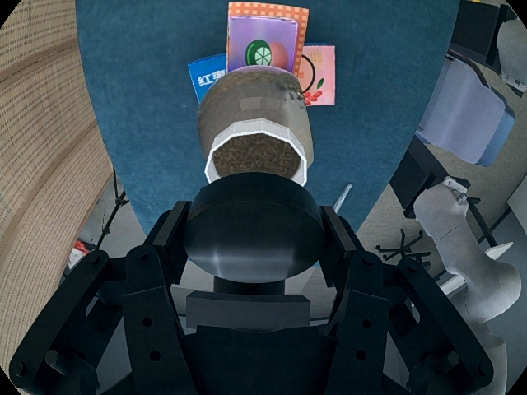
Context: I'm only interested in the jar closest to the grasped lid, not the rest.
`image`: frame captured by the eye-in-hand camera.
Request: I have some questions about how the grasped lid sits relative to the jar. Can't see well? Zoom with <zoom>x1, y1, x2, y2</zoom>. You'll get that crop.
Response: <zoom>130, 90, 330, 290</zoom>
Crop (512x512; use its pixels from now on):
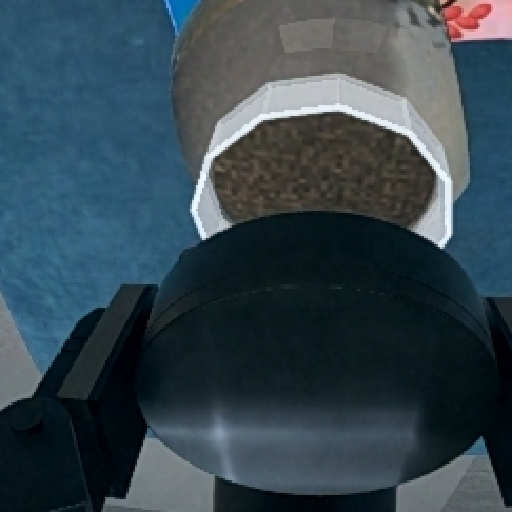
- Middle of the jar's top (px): (322, 222)
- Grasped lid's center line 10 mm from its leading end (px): (317, 387)
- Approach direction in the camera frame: [-0.01, -0.72, 0.69]
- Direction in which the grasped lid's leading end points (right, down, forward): [-0.02, -0.67, 0.74]
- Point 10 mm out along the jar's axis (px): (321, 253)
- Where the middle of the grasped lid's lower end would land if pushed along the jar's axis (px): (320, 248)
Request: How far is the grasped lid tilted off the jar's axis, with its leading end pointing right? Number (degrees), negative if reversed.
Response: -1
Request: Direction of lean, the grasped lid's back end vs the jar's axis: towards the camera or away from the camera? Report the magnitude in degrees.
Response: 4 degrees towards
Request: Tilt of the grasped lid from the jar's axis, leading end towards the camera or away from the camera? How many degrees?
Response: 4 degrees away
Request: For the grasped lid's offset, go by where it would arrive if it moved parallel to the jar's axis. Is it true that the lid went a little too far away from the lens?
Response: Yes
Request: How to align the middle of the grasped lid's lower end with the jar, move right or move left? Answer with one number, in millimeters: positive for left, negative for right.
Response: -0.2
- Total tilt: 4 degrees
